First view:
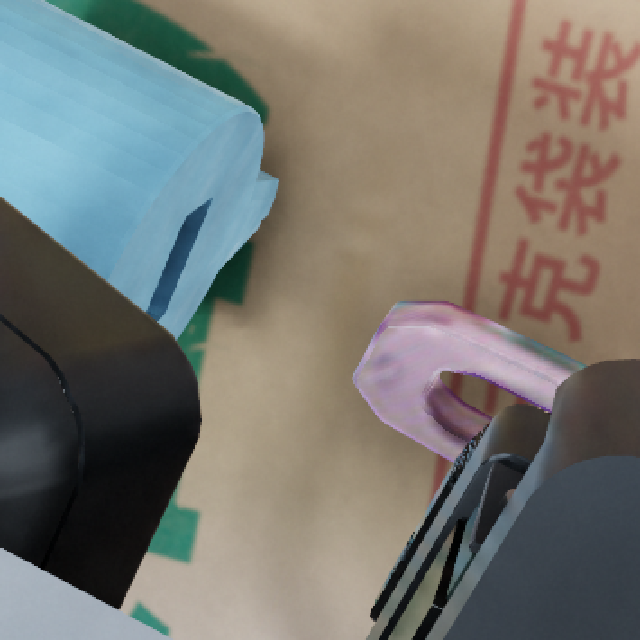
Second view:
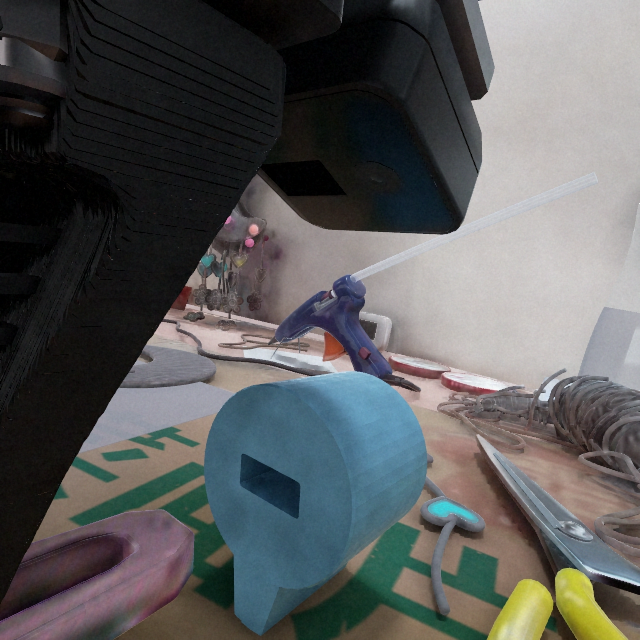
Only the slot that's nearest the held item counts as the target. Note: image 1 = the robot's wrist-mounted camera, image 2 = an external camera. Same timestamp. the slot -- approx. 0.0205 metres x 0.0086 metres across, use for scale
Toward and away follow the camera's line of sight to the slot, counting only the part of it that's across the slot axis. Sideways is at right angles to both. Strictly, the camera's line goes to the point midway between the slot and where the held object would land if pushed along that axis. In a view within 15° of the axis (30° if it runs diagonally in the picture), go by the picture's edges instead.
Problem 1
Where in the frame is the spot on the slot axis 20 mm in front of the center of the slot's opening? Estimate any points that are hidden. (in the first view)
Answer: (309, 334)
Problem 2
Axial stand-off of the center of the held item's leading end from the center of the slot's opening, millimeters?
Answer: 28.0 mm
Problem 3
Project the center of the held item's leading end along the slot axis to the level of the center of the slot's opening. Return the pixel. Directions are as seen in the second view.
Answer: (277, 493)
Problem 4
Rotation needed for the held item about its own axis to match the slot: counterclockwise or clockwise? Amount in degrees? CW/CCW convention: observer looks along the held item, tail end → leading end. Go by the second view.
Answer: 1° clockwise
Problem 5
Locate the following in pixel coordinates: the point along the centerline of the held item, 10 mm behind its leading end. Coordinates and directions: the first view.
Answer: (438, 373)
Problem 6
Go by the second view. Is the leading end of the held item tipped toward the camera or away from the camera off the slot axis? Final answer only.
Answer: Toward
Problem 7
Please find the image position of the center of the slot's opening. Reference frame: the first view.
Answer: (174, 268)
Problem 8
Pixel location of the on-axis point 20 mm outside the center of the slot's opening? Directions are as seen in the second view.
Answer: (202, 512)
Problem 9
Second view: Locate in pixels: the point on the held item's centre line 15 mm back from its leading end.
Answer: (98, 575)
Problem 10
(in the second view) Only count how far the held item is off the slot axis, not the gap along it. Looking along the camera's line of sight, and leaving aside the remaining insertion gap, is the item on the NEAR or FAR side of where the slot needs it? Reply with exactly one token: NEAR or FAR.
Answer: NEAR
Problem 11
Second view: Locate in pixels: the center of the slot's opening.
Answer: (268, 484)
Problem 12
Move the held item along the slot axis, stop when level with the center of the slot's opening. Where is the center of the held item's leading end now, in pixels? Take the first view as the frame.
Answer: (185, 246)
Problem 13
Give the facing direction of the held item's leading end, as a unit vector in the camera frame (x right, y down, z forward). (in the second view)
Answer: [0.61, -0.01, 0.79]
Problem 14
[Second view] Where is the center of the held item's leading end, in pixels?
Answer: (179, 538)
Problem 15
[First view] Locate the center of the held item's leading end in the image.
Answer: (373, 339)
